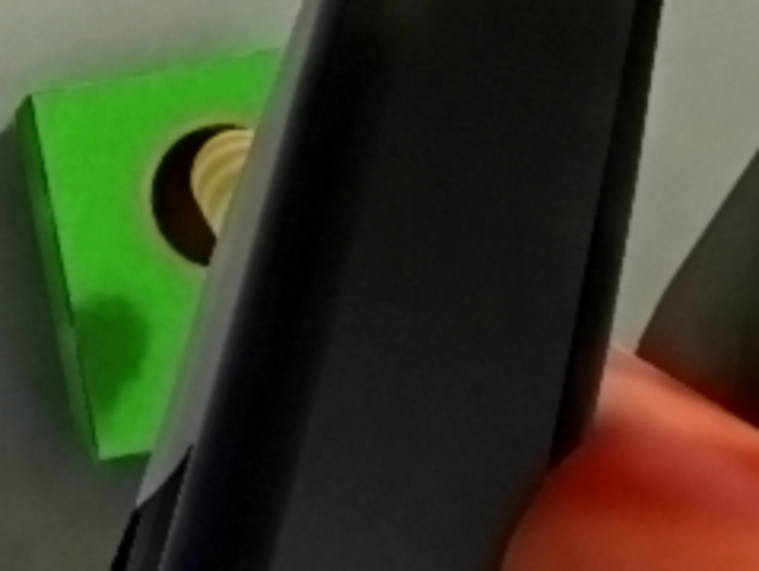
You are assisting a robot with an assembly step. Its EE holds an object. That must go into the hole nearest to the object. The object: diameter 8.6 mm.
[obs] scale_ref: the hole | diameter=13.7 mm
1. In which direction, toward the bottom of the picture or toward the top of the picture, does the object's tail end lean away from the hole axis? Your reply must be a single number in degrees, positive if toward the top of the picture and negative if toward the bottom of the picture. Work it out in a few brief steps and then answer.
Leading end at (240, 178)
50 mm back along its center line: (276, 215)
If it were straight, that would be at (325, 163)
The difference has a component of 51.6 px toward the bottom of the picture
At about 14.71 px/mm, that's 51.6 / 14.71 = 3.5 mm
Its tail end leans asin(3.5 / 50) = 4° that way, so its leading end points toward the top of the picture
Answer: -4
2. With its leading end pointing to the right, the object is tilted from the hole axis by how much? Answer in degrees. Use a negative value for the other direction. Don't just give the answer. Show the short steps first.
Leading end at (240, 178)
50 mm back along its center line: (276, 215)
If it were straight, that would be at (325, 163)
The difference has a component of 48.8 px to the left
At about 14.63 px/mm, that's 48.8 / 14.63 = 3.3 mm
Its tail end leans asin(3.3 / 50) = 4° that way, so its leading end points to the right
Answer: 4
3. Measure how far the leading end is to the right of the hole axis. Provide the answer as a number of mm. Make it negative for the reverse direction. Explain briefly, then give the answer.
Leading end at (240, 178), hole at (223, 196)
Gap along the axis ≈ 21.5 mm
Pushed straight in, it lands at (214, 182)
Its miss has a component of 8.7 px to the left
Scale that way ≈ 10.51 px/mm
Offset = 8.7 / 10.51 = 0.8 mm
Answer: -0.8
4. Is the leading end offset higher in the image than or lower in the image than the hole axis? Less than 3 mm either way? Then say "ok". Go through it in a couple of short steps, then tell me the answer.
Leading end at (240, 178), hole at (223, 196)
Gap along the axis ≈ 21.5 mm
Pushed straight in, it lands at (214, 182)
Its miss has a component of 13.9 px toward the top of the picture
Scale that way ≈ 10.54 px/mm
Offset = 13.9 / 10.54 = 1.3 mm
Answer: ok
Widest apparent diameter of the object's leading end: 99 px
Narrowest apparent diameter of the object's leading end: 98 px
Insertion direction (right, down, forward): [-0.06, 0.00, 1.00]
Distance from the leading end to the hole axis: 1.6 mm
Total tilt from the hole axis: 6 deg
